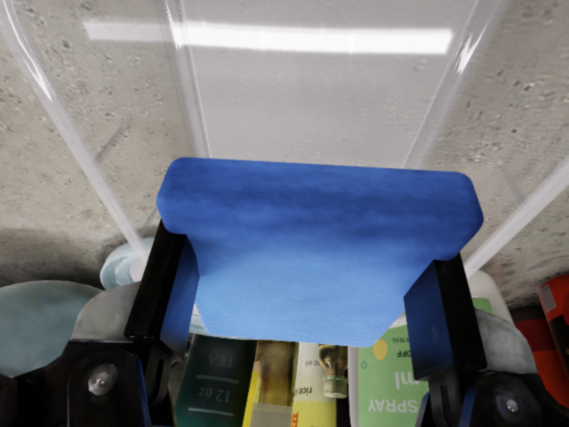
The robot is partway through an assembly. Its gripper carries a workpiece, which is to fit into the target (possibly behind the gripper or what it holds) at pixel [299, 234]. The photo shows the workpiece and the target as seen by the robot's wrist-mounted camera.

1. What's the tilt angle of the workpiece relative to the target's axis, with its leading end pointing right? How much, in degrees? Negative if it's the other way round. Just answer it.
-0.9

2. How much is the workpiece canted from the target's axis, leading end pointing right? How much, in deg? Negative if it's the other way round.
-0.9

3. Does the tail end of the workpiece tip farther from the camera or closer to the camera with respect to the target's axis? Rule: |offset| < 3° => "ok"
ok

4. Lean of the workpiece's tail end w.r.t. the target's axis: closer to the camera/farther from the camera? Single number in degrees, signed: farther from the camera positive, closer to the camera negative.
-0.8

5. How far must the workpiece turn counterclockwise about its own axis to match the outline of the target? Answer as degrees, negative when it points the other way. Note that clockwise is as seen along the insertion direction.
1.0

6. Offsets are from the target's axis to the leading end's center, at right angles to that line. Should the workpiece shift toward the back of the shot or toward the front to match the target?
Toward the front

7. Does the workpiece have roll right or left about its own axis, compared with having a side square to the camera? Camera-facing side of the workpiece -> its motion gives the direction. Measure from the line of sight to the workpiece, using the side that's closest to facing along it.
right
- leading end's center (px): [299, 253]
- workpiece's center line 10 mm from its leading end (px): [297, 280]
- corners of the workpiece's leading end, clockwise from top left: [171, 139], [466, 168], [366, 313], [213, 297]
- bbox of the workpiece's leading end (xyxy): [171, 139, 466, 313]
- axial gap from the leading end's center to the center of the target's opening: 3.8 mm
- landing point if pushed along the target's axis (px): [300, 243]
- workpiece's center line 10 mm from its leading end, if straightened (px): [297, 281]
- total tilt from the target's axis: 1.2°
